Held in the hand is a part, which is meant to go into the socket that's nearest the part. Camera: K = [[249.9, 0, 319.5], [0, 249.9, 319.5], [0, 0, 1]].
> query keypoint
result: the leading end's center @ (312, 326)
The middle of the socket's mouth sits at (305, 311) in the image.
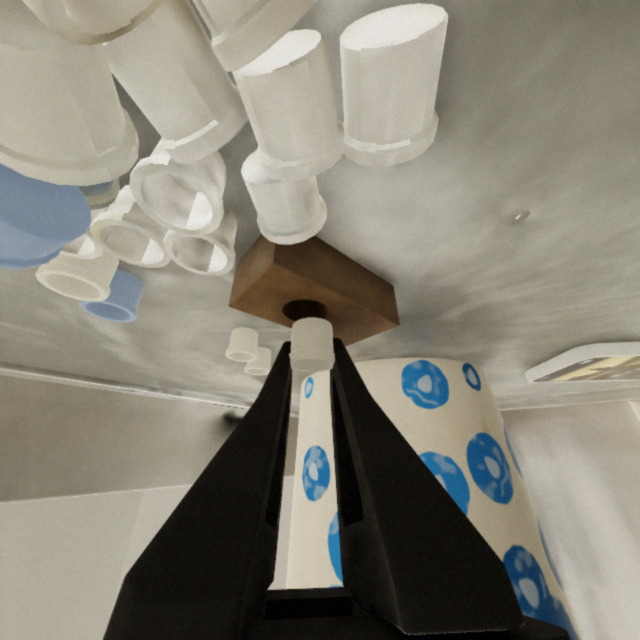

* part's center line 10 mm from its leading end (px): (312, 348)
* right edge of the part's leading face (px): (332, 326)
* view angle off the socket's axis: 60 degrees
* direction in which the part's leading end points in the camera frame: [-0.01, -0.88, 0.47]
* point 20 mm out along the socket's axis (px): (303, 360)
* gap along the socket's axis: 2 mm
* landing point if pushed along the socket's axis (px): (312, 322)
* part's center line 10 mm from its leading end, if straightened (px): (311, 348)
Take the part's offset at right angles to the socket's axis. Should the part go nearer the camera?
Yes
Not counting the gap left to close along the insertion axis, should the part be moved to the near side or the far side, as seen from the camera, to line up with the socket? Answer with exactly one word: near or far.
near
